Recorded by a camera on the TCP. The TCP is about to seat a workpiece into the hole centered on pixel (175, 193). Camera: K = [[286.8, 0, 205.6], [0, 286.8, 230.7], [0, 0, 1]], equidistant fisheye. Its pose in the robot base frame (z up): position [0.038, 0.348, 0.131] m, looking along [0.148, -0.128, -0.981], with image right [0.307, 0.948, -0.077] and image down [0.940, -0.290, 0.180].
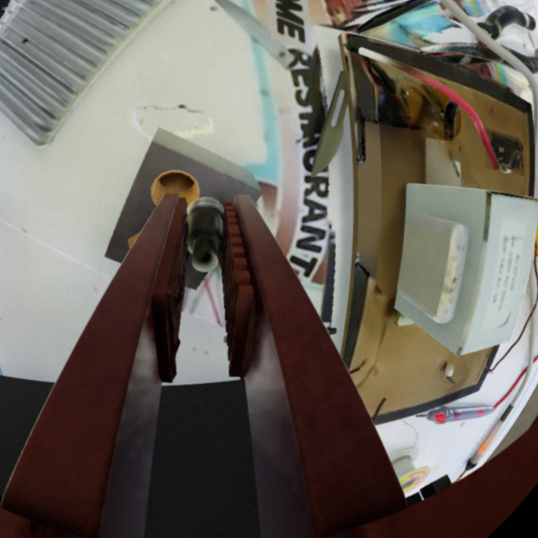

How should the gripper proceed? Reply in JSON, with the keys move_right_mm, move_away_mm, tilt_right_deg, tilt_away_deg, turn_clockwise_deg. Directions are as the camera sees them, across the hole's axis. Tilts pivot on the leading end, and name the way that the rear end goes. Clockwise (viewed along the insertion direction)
{"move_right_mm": -10.2, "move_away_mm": -6.3, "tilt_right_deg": 4, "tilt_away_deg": 3, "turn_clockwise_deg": 0}
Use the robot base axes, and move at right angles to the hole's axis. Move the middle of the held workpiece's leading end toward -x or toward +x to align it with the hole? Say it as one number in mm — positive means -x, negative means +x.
+8.5
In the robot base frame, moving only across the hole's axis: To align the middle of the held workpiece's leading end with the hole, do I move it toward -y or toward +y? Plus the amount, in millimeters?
7.5 mm -y
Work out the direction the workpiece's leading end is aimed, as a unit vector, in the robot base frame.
[-0.33, 0.04, -0.94]
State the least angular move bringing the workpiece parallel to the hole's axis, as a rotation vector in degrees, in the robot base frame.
[-2, 4, 1]
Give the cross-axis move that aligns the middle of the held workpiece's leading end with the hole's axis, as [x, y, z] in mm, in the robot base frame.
[-8.5, -7.5, 3.7]
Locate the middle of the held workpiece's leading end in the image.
(206, 213)
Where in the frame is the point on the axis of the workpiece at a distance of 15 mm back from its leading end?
(205, 235)
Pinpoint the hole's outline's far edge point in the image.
(176, 213)
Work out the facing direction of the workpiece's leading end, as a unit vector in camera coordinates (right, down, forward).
[0.01, -0.49, 0.87]
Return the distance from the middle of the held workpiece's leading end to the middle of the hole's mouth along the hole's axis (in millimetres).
2.6
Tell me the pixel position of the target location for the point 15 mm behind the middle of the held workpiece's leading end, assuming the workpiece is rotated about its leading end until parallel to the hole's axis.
(208, 238)
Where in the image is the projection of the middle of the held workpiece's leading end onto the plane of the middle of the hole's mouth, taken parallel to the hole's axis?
(205, 209)
